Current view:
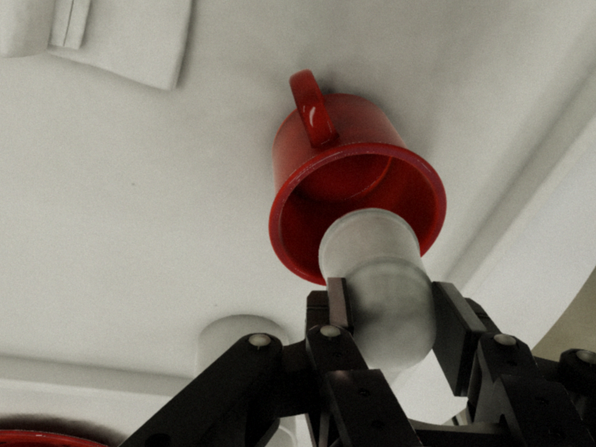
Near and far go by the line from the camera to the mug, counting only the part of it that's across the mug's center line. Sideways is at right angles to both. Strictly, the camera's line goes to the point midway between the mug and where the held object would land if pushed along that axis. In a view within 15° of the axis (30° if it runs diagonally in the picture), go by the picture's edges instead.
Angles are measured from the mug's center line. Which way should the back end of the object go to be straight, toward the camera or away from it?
Away from the camera, by 20°.

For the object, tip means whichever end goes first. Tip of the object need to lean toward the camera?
Yes

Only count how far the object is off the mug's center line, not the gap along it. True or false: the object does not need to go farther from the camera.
False

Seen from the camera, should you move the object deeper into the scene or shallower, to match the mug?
Deeper
